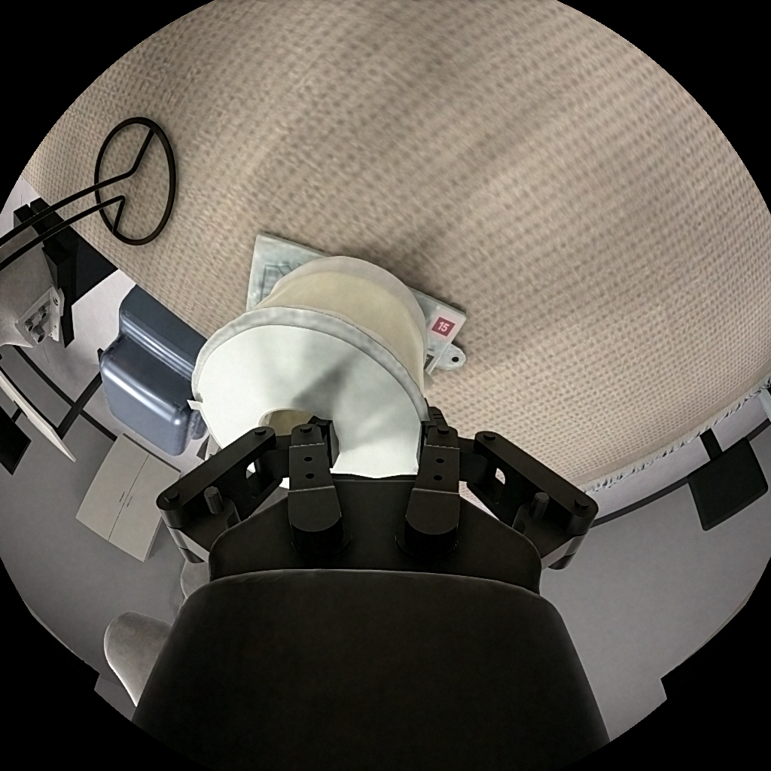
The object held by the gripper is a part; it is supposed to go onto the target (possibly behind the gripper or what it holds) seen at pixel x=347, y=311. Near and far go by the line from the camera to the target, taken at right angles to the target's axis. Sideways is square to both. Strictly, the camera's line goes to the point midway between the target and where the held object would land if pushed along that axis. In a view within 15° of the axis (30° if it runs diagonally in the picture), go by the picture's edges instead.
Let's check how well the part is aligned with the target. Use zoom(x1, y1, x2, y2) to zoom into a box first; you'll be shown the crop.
zoom(110, 150, 540, 580)
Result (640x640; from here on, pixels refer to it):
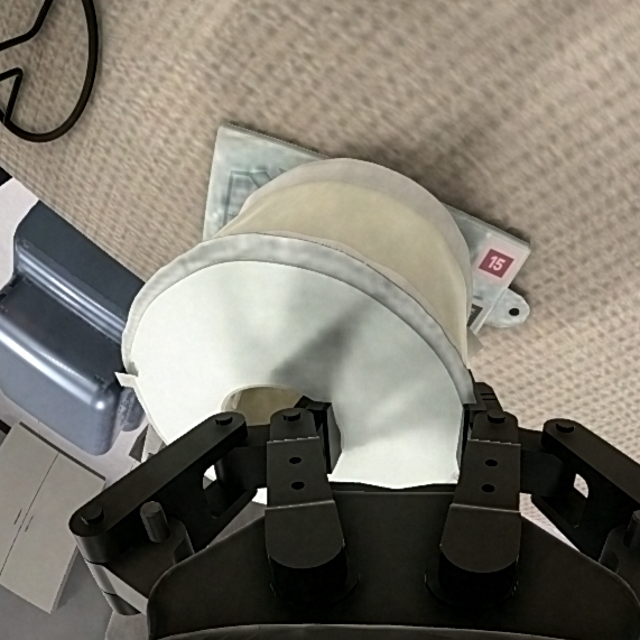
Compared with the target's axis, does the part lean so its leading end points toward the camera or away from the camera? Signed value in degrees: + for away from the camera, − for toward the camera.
6.9
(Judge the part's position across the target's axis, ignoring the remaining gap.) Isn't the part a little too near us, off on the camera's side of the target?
No
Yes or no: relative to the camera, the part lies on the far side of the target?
Yes
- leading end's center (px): (338, 282)
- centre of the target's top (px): (353, 241)
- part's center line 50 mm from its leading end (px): (309, 340)
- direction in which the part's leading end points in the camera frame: [0.11, -0.61, 0.79]
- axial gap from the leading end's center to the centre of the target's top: 22.0 mm
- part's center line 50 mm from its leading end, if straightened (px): (310, 351)
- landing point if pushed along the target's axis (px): (348, 259)
